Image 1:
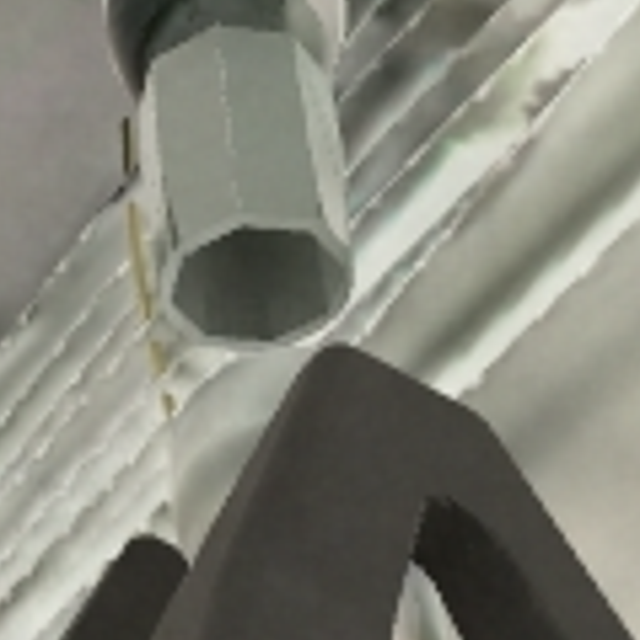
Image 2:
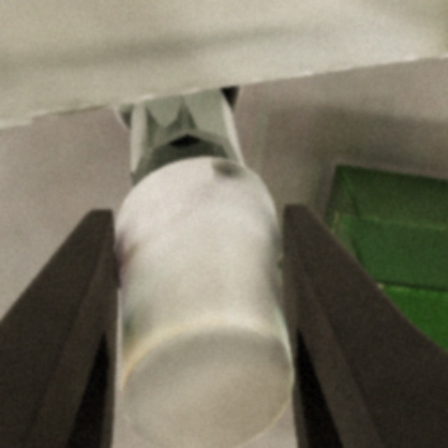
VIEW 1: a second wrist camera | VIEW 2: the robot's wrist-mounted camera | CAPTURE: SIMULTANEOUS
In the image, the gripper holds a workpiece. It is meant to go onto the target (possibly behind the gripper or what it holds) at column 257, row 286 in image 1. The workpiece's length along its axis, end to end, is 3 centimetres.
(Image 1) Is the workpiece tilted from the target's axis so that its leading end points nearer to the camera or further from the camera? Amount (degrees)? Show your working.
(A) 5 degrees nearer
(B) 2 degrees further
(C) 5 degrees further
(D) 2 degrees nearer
If it were straight, the workpiece would be seen about 53° from end-on
It's seen about 51° from end-on
Its rear end leans 53 - 51 = 2° nearer to the camera, so its leading end points further from the camera
=> B
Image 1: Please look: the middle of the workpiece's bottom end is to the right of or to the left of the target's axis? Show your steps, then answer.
Leading end at (298,439), target at (257,286)
Gap along the axis ≈ 15.0 mm
Pushed straight on, it lands at (276,295)
Its miss has a component of 18.1 px to the right
Scale that way ≈ 12.28 px/mm
Offset = 18.1 / 12.28 = 1.5 mm
=> Right
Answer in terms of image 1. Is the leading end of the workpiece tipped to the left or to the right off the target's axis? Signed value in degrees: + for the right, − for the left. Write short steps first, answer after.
Leading end at (298,439)
10 mm back along its center line: (310,543)
If it were straight, that would be at (314,546)
The difference has a component of 4.0 px to the left
At about 13.75 px/mm, that's 4.0 / 13.75 = 0.3 mm
Its rear end leans asin(0.3 / 10) = 2° that way, so its leading end points to the right
=> 2
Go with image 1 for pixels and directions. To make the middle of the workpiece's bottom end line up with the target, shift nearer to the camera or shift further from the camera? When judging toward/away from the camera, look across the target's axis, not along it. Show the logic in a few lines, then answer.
Image 1: leading end at (298,439), target at (257,286)
Image 2: leading end at (194,222), target at (188,178)
Let g be the gap along the axis, d the offset away from image 1's camera, and s the offset to the right in image 1
s ≈ 1.5 mm
In image 1 it looks 12.0 mm out along the axis: 0.74 g + 0.67 d = 12.0
In image 2 it looks 5.7 mm out along the axis: 0.5 g - 0.53 d - 0.68 s = 5.7
Solving: g = 14.9 mm, d = 1.4 mm
=> Nearer
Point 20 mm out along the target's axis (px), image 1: (284,483)
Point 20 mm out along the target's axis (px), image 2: (196,257)
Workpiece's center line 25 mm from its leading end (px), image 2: (204,361)
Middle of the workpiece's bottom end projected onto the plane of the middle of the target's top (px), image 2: (188,166)
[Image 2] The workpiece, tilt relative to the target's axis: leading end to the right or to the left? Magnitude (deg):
Right, 1 degree
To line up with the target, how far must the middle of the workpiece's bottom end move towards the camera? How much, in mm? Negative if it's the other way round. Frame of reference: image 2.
-2.0
